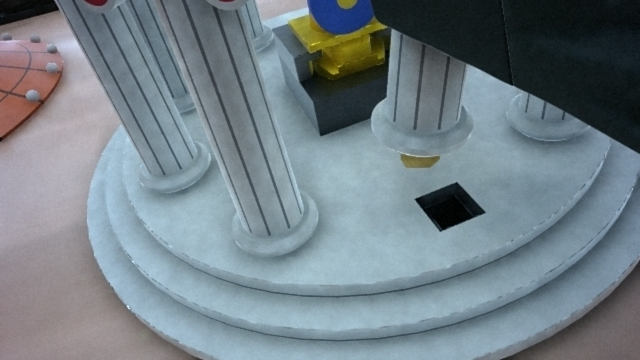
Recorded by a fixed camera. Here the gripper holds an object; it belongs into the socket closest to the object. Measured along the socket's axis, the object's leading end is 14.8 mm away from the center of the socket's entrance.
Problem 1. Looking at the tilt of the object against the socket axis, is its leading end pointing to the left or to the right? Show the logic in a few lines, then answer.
Leading end at (416, 160)
30 mm back along its center line: (427, 68)
If it were straight, that would be at (413, 69)
The difference has a component of 14.2 px to the right
At about 4.13 px/mm, that's 14.2 / 4.13 = 3.4 mm
Its upper end leans asin(3.4 / 30) = 7° that way, so its leading end points to the left
So: Left
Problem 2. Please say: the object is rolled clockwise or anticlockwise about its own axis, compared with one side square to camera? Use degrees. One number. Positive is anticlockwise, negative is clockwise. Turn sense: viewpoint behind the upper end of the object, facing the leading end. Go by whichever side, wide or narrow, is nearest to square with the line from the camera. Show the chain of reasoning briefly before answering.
Across its leading end, its midline runs from (402, 160) to (430, 160)
Square to the camera, that would run from (402, 159) to (431, 162)
So it's rolled about 11° anticlockwise
So: 11
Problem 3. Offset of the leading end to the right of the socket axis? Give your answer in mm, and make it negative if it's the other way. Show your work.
Leading end at (416, 160), socket at (449, 205)
Gap along the axis ≈ 14.8 mm
Pushed straight in, it lands at (418, 196)
Its miss has a component of 30.8 px to the left
Scale that way ≈ 3.34 px/mm
Offset = 30.8 / 3.34 = 9.2 mm
So: -9.2
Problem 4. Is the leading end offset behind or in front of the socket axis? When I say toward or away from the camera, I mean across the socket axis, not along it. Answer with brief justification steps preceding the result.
Leading end at (416, 160), socket at (449, 205)
Gap along the axis ≈ 14.8 mm
Pushed straight in, it lands at (418, 196)
Its miss has a component of 9.3 px away from the viewer
Scale that way ≈ 2.34 px/mm
Offset = 9.3 / 2.34 = 4.0 mm
So: Behind
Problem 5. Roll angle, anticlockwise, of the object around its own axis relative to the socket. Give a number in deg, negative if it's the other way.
-22
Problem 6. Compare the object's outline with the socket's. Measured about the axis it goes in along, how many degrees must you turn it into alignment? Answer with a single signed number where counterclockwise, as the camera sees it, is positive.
+22 degrees
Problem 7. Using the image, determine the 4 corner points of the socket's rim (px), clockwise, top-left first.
(416, 199), (456, 182), (484, 212), (440, 230)
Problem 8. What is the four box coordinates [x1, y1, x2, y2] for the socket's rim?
[416, 182, 484, 230]
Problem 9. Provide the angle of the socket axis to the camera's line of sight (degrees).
43 degrees
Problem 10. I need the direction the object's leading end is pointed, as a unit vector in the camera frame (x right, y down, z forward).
[0.05, 0.73, 0.68]
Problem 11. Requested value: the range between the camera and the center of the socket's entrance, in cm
14.5 cm
